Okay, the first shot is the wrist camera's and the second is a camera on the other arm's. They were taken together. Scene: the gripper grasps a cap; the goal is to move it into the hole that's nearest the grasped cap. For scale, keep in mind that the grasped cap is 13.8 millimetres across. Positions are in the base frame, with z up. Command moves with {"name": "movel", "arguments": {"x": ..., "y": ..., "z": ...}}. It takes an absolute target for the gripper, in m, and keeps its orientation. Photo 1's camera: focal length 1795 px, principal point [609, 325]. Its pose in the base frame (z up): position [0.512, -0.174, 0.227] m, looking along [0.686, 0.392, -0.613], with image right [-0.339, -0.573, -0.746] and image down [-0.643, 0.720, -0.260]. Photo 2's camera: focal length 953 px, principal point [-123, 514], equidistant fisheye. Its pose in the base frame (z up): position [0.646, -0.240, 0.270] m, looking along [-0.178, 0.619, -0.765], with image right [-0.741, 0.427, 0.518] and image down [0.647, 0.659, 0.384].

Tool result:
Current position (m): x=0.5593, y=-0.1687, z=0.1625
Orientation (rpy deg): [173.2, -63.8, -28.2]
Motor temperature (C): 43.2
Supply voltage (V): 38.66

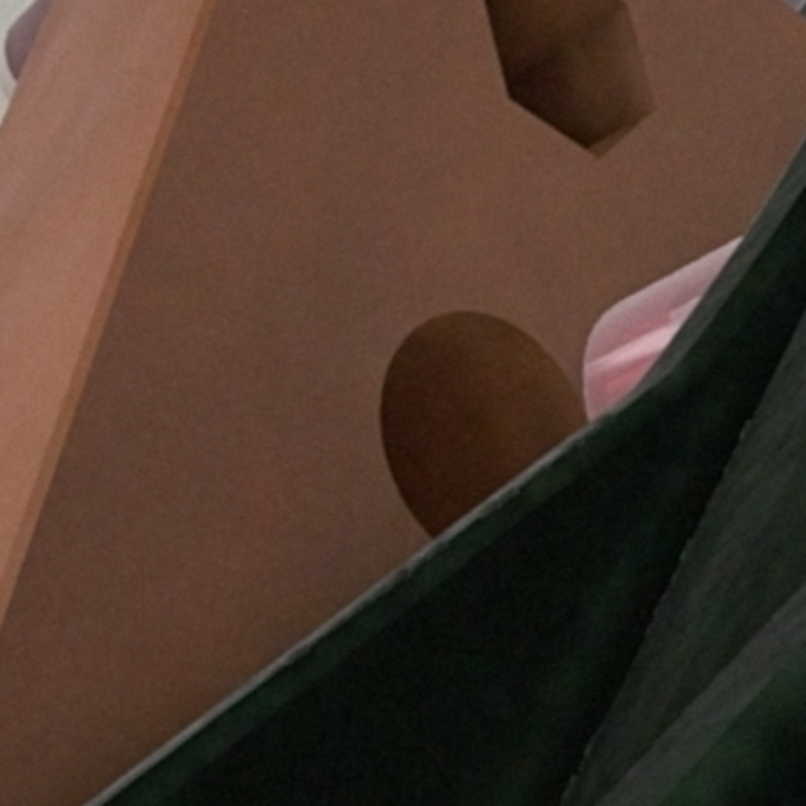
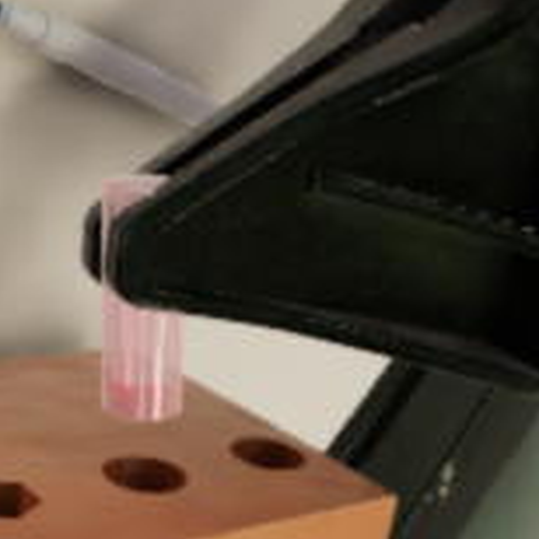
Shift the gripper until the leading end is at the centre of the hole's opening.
{"name": "movel", "arguments": {"x": 0.5658, "y": -0.1596, "z": 0.1661}}
